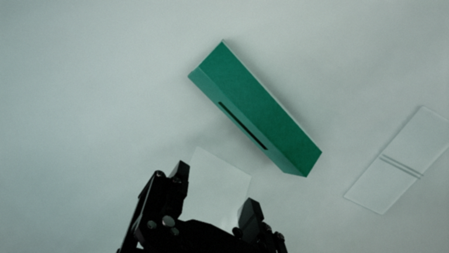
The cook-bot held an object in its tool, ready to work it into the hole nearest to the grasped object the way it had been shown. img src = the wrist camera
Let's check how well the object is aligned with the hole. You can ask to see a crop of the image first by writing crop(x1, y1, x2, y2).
crop(120, 33, 340, 253)
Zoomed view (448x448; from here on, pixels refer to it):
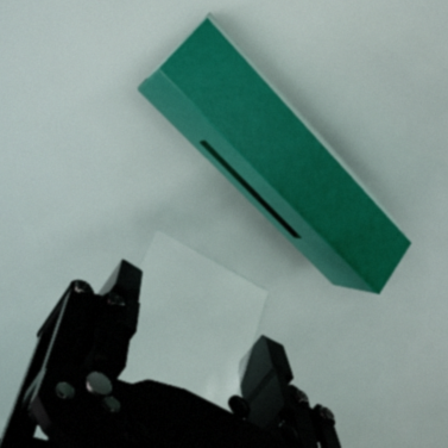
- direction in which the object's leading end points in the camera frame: [0.33, -0.79, 0.51]
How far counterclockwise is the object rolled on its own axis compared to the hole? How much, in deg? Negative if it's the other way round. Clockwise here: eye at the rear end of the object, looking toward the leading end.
7
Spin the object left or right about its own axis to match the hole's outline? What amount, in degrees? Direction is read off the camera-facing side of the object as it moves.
7° right
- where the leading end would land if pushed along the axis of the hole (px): (258, 204)
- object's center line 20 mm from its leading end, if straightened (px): (182, 303)
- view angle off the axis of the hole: 70°
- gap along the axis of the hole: 28.0 mm
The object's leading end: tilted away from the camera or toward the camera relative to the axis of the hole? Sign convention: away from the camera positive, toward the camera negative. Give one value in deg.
13
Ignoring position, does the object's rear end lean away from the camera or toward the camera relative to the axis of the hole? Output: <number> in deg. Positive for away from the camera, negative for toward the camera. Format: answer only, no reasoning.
-13
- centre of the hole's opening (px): (251, 191)
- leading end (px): (215, 260)
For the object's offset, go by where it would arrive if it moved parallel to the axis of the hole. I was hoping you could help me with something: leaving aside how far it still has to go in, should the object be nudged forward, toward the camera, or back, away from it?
forward
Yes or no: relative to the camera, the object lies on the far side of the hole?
Yes
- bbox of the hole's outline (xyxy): [198, 139, 302, 238]
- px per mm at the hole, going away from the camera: 0.9
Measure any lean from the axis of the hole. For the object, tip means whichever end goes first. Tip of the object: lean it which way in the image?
Right
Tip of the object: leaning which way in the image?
Left
